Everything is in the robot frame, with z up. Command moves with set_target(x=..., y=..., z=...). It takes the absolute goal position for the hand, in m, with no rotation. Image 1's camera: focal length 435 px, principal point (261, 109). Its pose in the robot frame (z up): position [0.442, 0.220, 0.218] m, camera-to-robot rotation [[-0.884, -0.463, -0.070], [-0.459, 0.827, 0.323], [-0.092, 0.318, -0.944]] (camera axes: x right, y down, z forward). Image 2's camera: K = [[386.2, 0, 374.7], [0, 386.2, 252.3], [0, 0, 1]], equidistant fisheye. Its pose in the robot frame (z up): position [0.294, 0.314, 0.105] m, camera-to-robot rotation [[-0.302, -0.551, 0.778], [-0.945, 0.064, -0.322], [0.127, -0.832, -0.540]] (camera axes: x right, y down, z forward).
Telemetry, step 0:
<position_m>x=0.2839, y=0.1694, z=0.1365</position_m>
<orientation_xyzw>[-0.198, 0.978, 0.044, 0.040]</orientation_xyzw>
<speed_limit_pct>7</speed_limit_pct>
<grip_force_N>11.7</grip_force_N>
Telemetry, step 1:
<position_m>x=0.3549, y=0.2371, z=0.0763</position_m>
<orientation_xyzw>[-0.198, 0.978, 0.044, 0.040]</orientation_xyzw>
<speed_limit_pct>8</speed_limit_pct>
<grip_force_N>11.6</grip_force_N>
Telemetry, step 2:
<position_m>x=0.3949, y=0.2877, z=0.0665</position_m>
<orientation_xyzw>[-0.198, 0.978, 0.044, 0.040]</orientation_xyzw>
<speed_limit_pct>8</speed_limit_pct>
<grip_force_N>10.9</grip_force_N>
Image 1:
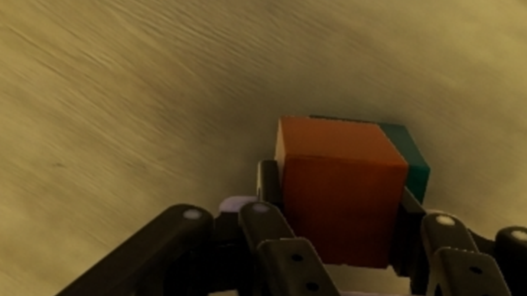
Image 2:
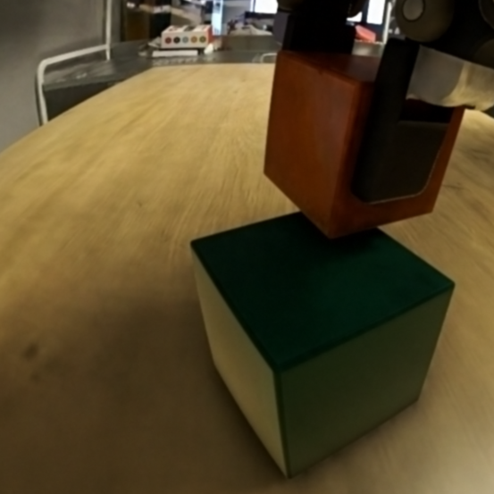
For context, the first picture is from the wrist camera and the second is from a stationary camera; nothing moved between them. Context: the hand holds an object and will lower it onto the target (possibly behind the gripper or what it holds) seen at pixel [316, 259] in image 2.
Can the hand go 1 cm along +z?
set_target(x=0.3949, y=0.2877, z=0.0765)
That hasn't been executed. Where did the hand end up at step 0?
x=0.2839, y=0.1694, z=0.1365
